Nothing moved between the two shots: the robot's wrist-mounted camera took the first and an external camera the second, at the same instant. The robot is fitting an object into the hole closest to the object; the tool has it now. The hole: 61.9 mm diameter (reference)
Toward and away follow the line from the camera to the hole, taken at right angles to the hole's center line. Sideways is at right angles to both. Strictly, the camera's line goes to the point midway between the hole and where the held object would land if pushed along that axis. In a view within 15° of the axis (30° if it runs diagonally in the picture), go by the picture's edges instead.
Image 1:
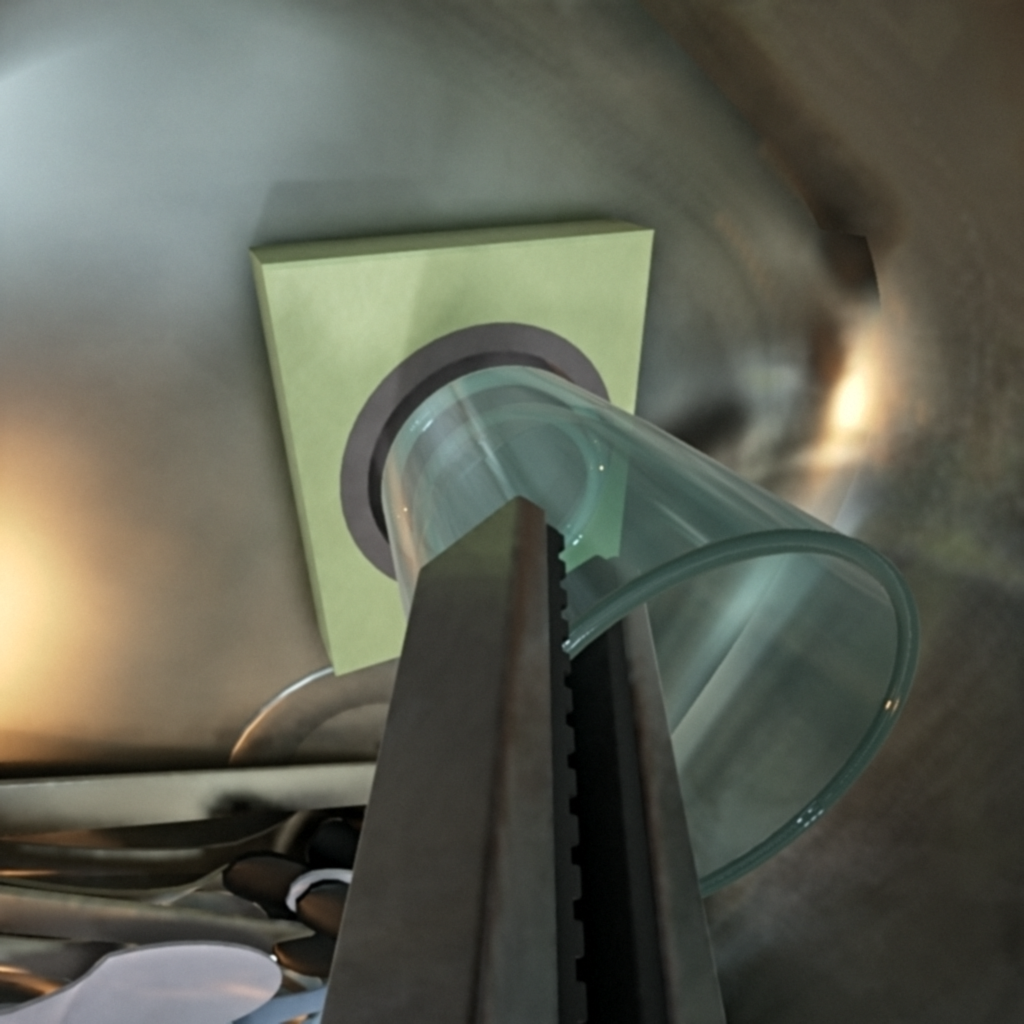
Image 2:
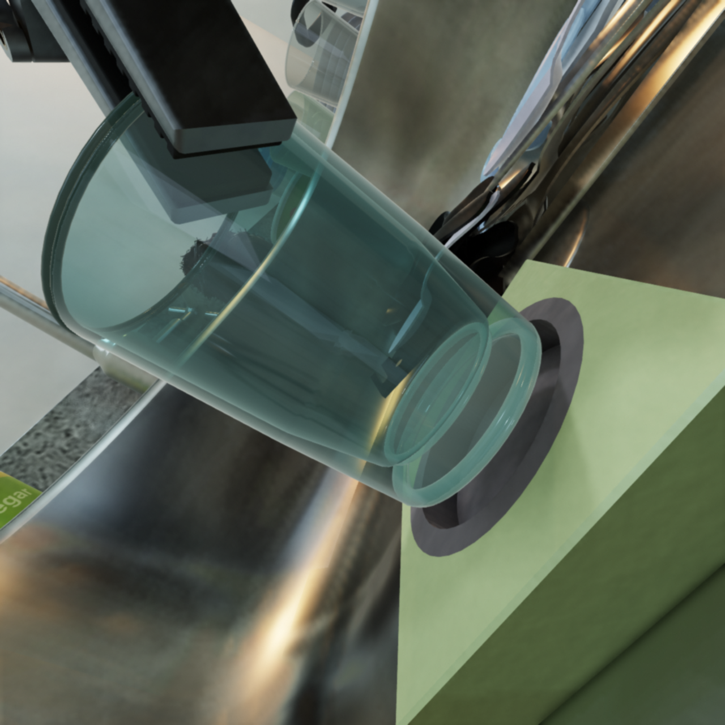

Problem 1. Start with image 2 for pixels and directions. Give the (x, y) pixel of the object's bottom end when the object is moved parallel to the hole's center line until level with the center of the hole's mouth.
(478, 420)

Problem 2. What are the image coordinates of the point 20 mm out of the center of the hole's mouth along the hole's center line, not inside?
(416, 383)

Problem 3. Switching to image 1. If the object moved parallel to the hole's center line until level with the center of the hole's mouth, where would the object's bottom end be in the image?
(489, 470)

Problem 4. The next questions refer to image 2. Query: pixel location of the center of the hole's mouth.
(479, 418)

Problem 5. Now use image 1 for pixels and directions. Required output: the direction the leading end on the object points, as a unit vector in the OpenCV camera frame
[-0.34, -0.47, 0.81]

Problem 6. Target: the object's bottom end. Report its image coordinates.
(497, 477)

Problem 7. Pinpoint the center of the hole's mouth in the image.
(488, 470)

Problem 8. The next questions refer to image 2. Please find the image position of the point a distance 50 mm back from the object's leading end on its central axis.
(310, 309)

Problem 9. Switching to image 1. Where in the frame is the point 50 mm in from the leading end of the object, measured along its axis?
(582, 591)

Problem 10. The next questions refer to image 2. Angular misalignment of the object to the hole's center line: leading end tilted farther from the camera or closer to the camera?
Farther

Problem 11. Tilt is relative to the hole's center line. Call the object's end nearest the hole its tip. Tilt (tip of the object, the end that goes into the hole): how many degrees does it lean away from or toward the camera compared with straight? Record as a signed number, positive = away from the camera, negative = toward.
4°

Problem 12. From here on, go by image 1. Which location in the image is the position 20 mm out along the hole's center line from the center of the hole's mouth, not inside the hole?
(523, 508)

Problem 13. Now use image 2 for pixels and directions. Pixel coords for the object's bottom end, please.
(464, 412)

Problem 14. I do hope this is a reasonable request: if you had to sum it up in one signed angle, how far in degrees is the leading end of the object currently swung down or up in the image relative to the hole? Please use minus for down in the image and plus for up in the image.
-5°

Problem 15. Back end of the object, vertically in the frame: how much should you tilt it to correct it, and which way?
5°, down

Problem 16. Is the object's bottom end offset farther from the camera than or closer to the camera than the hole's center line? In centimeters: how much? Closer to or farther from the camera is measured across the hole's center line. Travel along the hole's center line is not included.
Farther, 0.01 cm

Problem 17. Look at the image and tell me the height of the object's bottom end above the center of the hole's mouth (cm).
0.46 cm

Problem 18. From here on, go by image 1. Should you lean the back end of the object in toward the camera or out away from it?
away

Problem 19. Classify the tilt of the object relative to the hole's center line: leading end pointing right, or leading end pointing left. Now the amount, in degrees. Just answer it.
Right, 3°

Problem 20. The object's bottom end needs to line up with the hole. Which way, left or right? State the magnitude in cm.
Left, 0.05 cm
